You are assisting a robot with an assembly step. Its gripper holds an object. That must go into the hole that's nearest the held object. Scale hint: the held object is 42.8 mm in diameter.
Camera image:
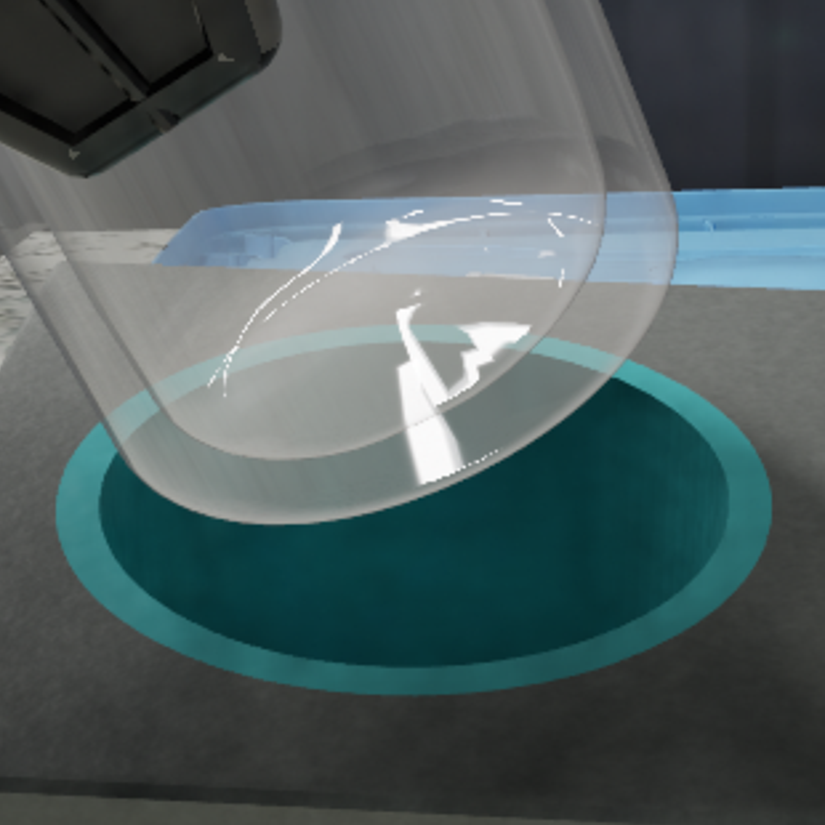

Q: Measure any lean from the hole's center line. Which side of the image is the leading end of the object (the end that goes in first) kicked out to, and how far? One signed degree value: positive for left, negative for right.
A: -22°

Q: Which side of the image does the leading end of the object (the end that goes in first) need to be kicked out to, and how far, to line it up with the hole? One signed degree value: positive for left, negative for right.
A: 22°

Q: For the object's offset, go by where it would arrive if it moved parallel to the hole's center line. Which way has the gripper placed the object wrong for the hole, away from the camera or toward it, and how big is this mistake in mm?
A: Away from the camera, 4.7 mm.

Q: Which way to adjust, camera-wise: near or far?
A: Near.

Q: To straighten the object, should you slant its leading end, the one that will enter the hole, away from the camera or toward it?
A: toward
